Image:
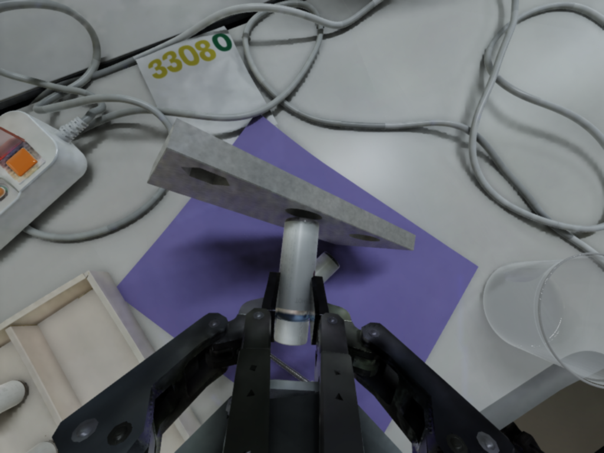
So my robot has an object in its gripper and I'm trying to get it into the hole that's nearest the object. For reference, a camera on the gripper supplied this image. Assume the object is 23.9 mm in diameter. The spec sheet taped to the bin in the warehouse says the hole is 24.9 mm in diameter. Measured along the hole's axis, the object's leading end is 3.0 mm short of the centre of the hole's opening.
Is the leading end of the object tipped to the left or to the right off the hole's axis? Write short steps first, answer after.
Leading end at [302, 220]
50 mm back along its center line: [294, 295]
If it were straight, that would be at [286, 293]
The difference has a component of 8.9 px to the right
At about 1.53 px/mm, that's 8.9 / 1.53 = 5.8 mm
Its back end leans asin(5.8 / 50) = 7° that way, so its leading end points to the left
Final answer: Left

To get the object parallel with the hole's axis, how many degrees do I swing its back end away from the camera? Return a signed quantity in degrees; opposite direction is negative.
+1
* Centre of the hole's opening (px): [303, 214]
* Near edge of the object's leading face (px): [303, 216]
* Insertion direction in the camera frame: [0.21, -0.96, 0.16]
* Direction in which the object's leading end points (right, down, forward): [0.10, -0.98, 0.19]
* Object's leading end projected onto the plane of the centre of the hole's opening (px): [303, 216]
